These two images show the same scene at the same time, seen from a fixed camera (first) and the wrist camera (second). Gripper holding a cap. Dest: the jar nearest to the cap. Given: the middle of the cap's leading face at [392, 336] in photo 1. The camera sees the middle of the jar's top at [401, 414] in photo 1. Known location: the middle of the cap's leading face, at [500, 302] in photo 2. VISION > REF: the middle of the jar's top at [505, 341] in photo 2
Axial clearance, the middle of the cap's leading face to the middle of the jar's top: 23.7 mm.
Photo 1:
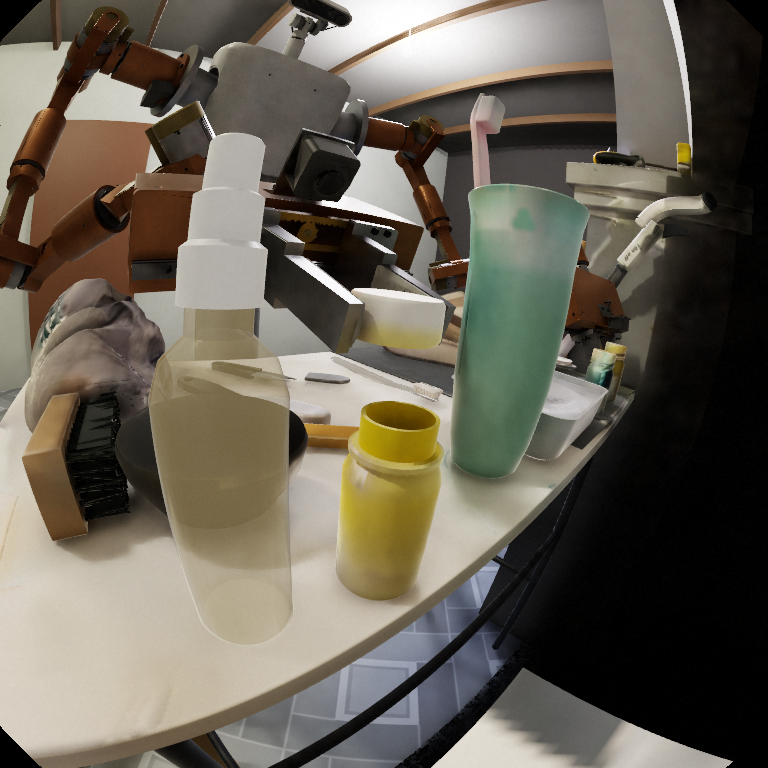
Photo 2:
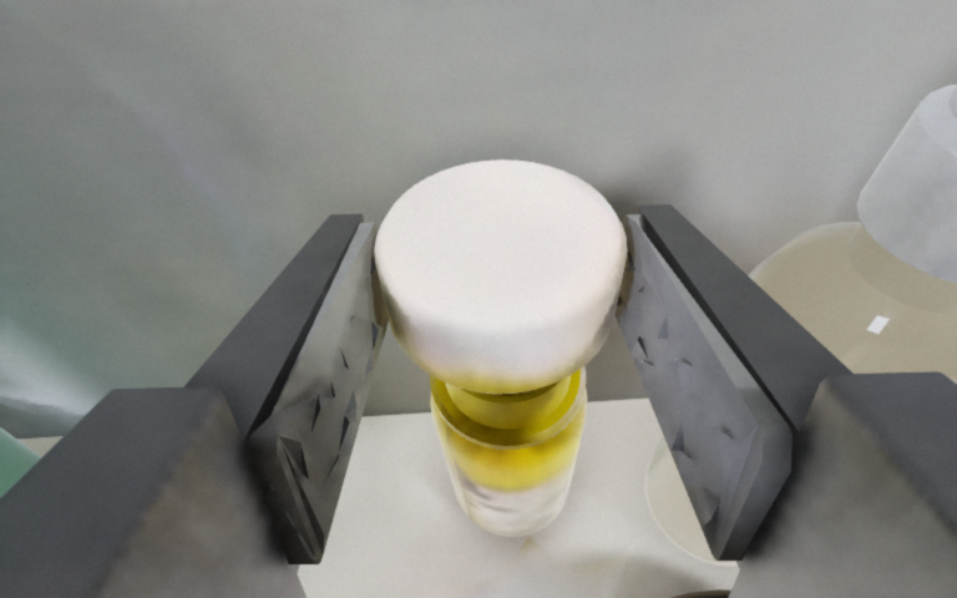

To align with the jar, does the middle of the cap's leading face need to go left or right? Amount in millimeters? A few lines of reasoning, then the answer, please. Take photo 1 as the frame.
Bottom at [392, 336], jar at [401, 414]
Gap along the axis ≈ 23.7 mm
Pushed straight on, it lands at [383, 405]
Its miss has a component of 18.3 px left
Scale that way ≈ 3.0 px/mm
Offset = 18.3 / 3.0 = 6.1 mm
So: 6.1 mm right
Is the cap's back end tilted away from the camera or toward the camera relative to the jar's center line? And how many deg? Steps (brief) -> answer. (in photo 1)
If it were straight, the cap would be seen about 81° from end-on
It's seen about 79° from end-on
Its back end leans 81 - 79 = 2° toward the camera, so its bottom points away from the camera
So: 2° toward
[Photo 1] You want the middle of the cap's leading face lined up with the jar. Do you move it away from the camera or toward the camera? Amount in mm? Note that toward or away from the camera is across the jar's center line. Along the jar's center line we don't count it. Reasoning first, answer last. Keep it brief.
Photo 1: bottom at [392, 336], jar at [401, 414]
Photo 2: bottom at [500, 302], jar at [505, 341]
Let g be the gap along the axis, d the offset away from photo 1's camera, and s the offset to the right in photo 1
s ≈ -6.1 mm
In photo 1 it looks 24.6 mm out along the axis: 0.93 g + 0.36 d + 0.01 s = 24.6
In photo 2 it looks 5.6 mm out along the axis: 0.56 g - 0.59 d + 0.58 s = 5.6
Solving: g = 23.8 mm, d = 7.1 mm
So: 7.1 mm toward
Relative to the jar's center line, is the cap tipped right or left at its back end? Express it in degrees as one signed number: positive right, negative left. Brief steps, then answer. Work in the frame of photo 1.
Bottom at [392, 336]
10 mm back along its center line: [396, 306]
If it were straight, that would be at [396, 306]
The difference has a component of 0.4 px right
At about 3.13 px/mm, that's 0.4 / 3.13 = 0.1 mm
Its back end leans asin(0.1 / 10) = 1° that way, so its bottom points left
So: 1
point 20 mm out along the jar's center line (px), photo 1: [409, 354]
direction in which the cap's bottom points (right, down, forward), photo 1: [-0.13, 0.94, 0.33]
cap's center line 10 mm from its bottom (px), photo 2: [499, 250]
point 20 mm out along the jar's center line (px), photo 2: [503, 271]
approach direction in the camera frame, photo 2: [0.06, 0.63, 0.77]
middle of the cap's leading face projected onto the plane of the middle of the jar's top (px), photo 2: [504, 385]
